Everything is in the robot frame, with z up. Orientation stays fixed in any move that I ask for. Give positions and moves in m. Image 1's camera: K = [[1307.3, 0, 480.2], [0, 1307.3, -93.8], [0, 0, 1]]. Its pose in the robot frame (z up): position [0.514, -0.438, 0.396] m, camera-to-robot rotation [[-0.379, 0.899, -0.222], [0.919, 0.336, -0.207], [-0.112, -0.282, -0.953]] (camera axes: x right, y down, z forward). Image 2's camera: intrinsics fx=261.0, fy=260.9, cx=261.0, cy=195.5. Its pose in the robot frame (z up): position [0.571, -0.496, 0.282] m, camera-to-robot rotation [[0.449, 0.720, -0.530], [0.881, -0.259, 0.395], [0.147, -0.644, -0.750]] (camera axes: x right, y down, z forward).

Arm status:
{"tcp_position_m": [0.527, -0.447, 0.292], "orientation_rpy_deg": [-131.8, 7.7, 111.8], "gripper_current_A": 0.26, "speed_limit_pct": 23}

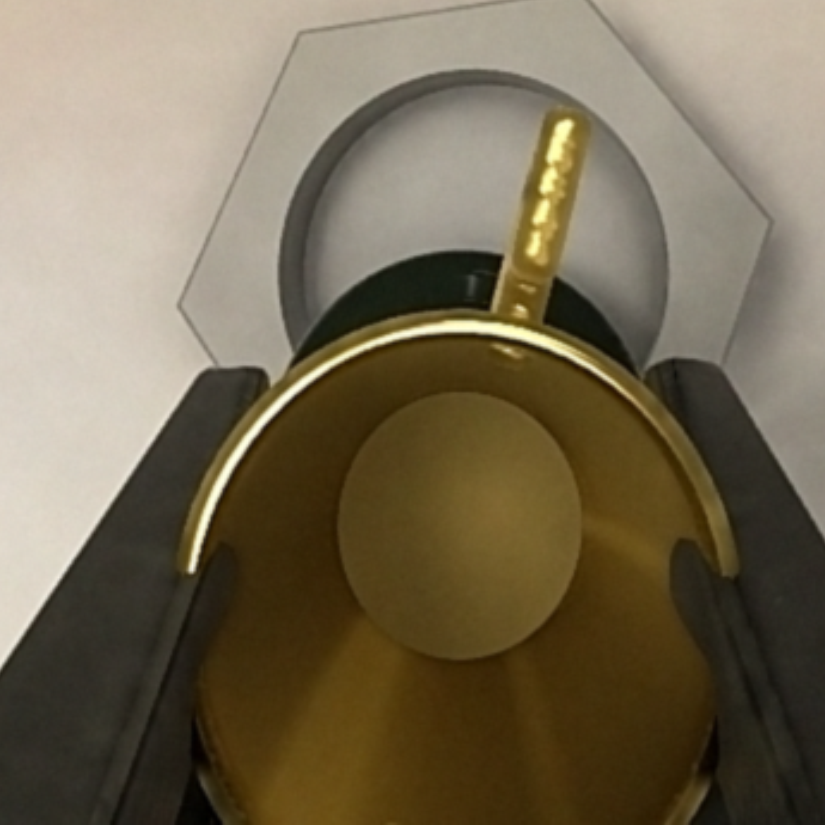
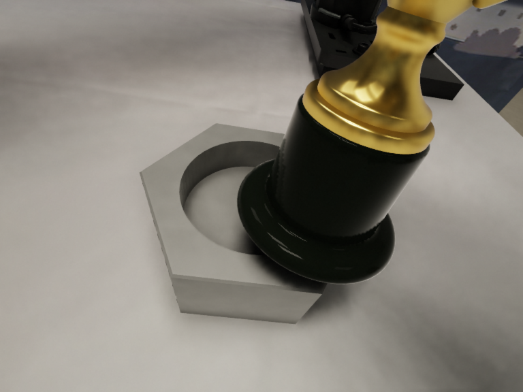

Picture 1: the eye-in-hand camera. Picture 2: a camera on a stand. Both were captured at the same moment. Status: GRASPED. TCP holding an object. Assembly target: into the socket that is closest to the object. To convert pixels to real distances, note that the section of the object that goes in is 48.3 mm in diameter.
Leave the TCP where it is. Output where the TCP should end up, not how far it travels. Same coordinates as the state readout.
[0.527, -0.447, 0.292]
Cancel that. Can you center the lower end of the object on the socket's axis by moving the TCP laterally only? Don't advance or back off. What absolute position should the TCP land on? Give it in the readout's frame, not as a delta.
[0.506, -0.456, 0.292]
